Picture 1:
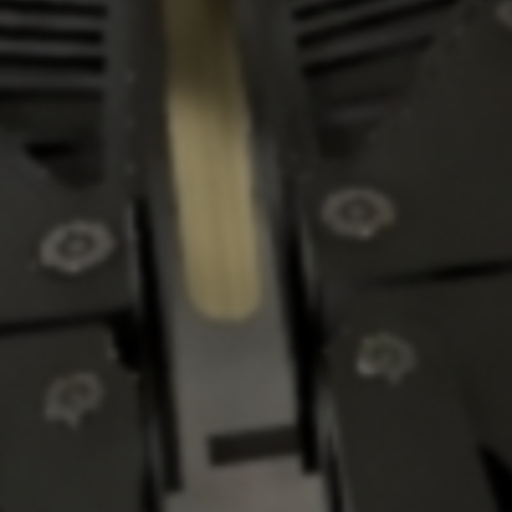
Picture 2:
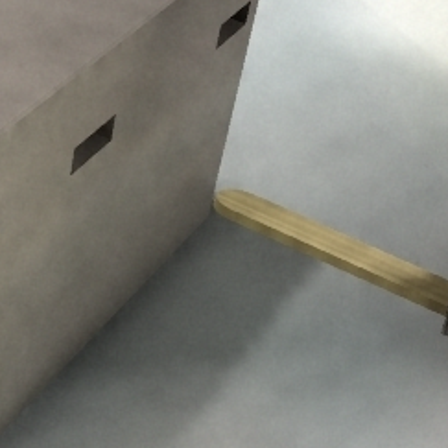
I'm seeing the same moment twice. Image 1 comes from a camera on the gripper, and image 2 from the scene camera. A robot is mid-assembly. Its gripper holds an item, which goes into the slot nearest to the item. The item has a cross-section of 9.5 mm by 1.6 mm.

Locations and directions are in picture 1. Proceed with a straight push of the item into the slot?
Not yet. Turn the item 14 degrees counterclockwise, as seen from its rear end. Shift the item 2 mm right. Then guide it straight in.
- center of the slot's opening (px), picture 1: x=254, y=445
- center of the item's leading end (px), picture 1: x=227, y=315
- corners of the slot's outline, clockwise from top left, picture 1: x=205, y=436, x=299, y=423, x=303, y=454, x=207, y=468
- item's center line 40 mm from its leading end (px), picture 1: x=201, y=49
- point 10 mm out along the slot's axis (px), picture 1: x=247, y=386
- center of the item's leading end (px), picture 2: x=218, y=196
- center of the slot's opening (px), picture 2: x=93, y=144
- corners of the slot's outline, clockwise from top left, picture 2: x=74, y=148, x=115, y=113, x=111, y=140, x=70, y=175
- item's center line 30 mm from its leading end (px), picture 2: x=394, y=274
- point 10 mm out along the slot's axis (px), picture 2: x=148, y=169
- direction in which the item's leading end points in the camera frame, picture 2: [-0.86, -0.42, 0.28]
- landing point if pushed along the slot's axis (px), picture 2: x=98, y=142
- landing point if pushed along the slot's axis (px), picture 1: x=242, y=444
